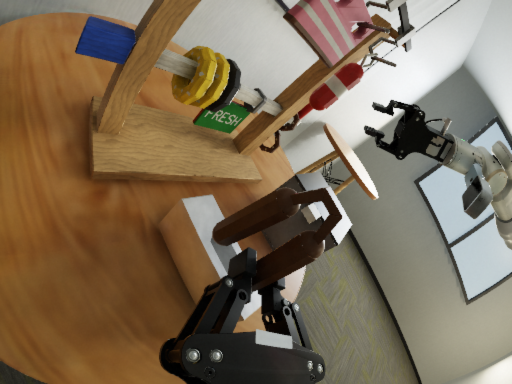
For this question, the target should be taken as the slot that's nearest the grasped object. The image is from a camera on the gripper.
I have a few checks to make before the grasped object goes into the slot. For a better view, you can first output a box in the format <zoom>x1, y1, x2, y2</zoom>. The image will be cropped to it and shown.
<zoom>130, 144, 370, 384</zoom>
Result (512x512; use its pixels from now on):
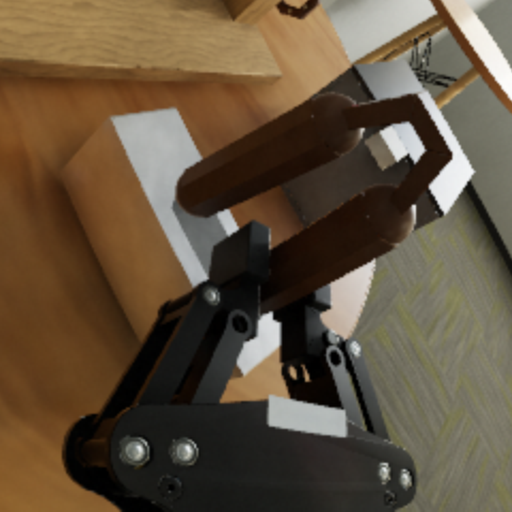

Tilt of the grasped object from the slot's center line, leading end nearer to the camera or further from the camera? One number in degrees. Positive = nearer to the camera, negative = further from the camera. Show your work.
If it were straight, the grasped object would be seen about 43° from end-on
It's seen about 45° from end-on
Its back end leans 45 - 43 = 2° further from the camera, so its leading end points nearer to the camera
Final answer: 2

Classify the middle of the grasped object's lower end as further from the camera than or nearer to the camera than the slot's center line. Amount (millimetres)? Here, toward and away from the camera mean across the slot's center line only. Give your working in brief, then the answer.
Leading end at (211, 249), slot at (218, 256)
Gap along the axis ≈ 6.8 mm
Pushed straight in, it lands at (198, 256)
Its miss has a component of 17.4 px nearer to the camera
Scale that way ≈ 2.23 px/mm
Offset = 17.4 / 2.23 = 7.8 mm
Final answer: nearer, 7.8 mm
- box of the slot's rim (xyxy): [173, 186, 262, 327]
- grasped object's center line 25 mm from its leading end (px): (267, 220)
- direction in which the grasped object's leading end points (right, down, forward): [-0.70, 0.51, 0.50]
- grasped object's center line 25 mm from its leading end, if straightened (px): (264, 219)
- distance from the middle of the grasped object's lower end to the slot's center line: 8.4 mm
